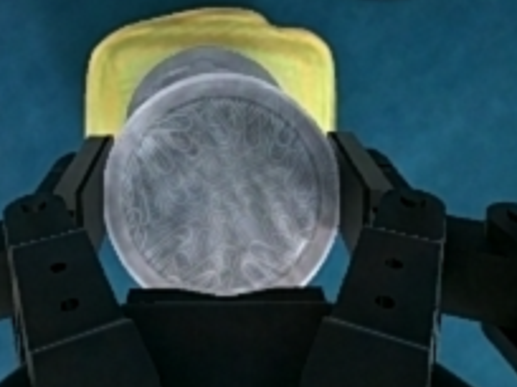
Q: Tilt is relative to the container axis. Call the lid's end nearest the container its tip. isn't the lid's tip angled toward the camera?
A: no

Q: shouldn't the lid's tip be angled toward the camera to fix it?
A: yes

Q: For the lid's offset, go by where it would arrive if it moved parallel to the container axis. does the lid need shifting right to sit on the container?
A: no

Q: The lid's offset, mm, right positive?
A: 4 mm

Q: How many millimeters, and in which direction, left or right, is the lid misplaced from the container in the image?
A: 4 mm, right
